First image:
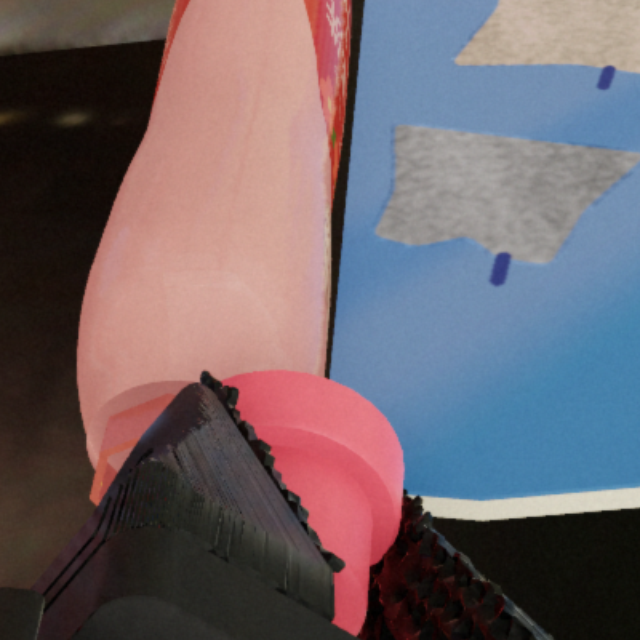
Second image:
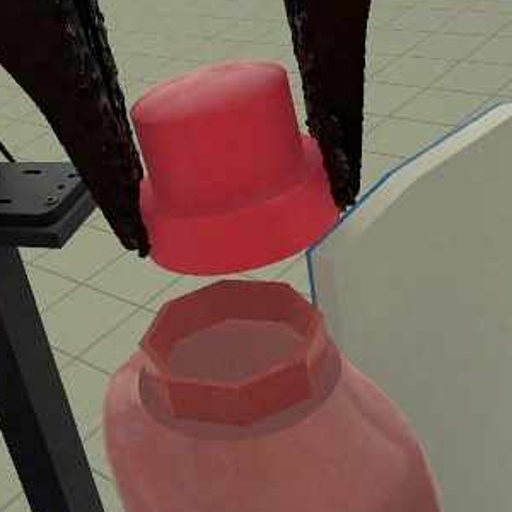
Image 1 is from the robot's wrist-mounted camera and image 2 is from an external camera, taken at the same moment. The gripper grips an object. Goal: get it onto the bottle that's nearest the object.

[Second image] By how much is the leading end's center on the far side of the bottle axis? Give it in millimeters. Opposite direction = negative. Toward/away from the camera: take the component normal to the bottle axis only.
23
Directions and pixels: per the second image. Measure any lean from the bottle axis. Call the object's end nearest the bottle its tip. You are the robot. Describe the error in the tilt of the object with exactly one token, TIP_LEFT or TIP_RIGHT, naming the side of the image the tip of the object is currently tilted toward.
TIP_RIGHT
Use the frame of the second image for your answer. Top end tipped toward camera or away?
away
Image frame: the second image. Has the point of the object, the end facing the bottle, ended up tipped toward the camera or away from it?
Toward the camera
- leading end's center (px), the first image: (285, 462)
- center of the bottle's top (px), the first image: (179, 494)
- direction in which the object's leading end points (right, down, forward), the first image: [0.06, -0.49, 0.87]
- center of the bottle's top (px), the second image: (229, 328)
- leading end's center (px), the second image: (241, 223)
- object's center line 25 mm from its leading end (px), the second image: (208, 97)
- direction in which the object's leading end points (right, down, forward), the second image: [0.29, 0.87, 0.40]
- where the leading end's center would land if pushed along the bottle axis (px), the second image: (246, 250)
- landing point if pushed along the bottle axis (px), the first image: (288, 433)
